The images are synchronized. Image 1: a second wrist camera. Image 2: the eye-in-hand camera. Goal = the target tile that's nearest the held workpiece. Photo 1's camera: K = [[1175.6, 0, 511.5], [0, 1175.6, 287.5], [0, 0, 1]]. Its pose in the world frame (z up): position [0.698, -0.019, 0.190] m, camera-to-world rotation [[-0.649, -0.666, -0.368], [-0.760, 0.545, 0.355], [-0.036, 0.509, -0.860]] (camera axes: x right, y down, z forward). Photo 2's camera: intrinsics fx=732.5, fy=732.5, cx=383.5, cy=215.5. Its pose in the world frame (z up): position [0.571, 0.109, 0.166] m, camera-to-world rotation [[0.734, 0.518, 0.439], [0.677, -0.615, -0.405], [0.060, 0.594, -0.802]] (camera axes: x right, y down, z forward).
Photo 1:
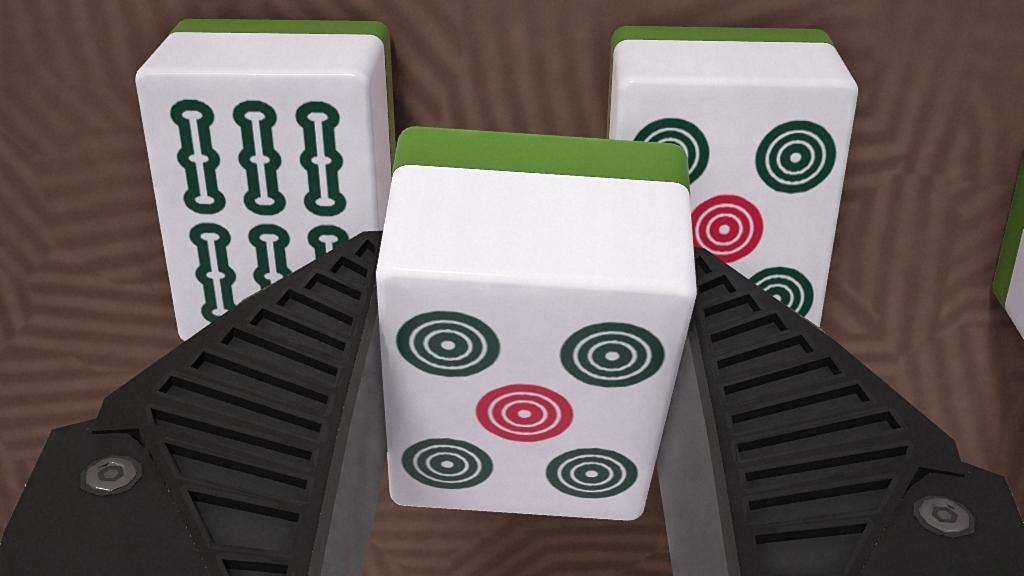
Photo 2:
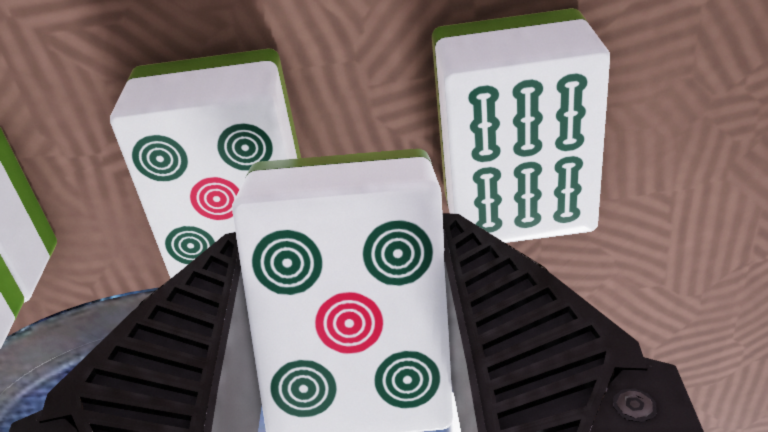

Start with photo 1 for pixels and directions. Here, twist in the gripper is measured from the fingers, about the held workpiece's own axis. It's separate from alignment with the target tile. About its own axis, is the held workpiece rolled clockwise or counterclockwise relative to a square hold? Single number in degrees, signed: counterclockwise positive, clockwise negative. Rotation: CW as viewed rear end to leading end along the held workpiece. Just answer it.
-1
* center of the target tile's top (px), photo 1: [724, 229]
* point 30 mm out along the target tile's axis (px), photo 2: [198, 286]
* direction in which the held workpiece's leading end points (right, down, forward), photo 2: [-0.04, -0.33, 0.94]
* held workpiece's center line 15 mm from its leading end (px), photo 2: [349, 298]
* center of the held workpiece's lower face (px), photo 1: [532, 266]
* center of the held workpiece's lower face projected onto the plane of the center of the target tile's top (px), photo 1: [535, 192]
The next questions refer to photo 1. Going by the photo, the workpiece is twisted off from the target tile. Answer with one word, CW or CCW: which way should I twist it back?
CCW
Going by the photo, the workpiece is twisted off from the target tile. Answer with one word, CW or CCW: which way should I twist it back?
CCW
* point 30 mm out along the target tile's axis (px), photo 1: [750, 332]
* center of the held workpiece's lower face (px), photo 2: [349, 267]
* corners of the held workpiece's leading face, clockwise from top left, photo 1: [398, 119], [689, 138], [639, 383], [407, 368]
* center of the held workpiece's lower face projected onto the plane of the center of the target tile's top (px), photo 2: [347, 203]
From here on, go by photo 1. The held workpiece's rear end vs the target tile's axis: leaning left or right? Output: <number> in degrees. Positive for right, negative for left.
-3
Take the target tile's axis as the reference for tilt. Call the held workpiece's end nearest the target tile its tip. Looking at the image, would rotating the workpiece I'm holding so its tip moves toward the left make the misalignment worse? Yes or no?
No
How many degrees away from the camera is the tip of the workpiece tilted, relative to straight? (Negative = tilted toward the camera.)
-17°
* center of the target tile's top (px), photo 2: [217, 199]
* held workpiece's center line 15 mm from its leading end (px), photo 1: [528, 351]
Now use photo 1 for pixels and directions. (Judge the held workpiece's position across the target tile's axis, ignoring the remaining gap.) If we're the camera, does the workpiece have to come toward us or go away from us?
away from us
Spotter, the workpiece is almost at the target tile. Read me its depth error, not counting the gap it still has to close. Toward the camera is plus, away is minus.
+10 mm
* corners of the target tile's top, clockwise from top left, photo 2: [104, 115], [271, 93], [311, 270], [171, 287]
